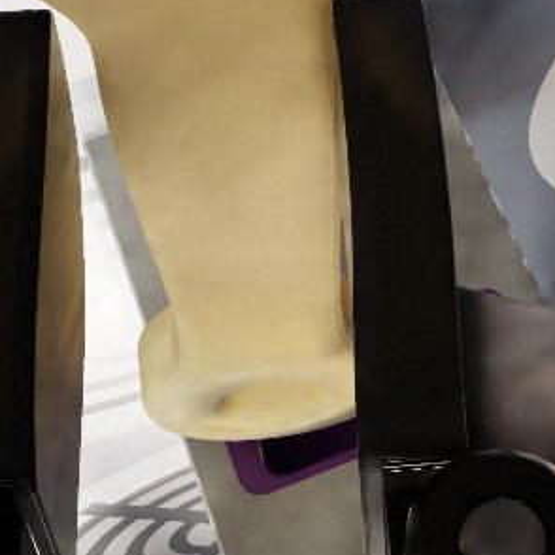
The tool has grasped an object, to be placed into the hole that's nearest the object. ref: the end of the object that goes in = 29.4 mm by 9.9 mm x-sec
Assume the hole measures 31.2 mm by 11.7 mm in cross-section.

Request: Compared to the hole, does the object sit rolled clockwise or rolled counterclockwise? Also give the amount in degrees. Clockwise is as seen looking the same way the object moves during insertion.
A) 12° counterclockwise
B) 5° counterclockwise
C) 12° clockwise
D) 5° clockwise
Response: C

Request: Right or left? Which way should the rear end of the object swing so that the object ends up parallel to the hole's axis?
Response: Left

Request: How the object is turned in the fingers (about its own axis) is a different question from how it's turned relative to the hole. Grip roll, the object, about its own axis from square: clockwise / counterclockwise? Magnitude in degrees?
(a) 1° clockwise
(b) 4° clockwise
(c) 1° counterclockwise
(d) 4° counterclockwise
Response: d
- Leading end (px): [275, 402]
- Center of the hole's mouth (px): [374, 388]
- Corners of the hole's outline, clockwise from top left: [238, 391], [475, 299], [513, 385], [270, 481]
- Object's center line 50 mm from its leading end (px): [249, 230]
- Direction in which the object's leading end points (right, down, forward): [0.05, 0.54, 0.84]
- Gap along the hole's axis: 0.2 cm
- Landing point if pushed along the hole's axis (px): [277, 407]
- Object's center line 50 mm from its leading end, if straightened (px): [216, 234]
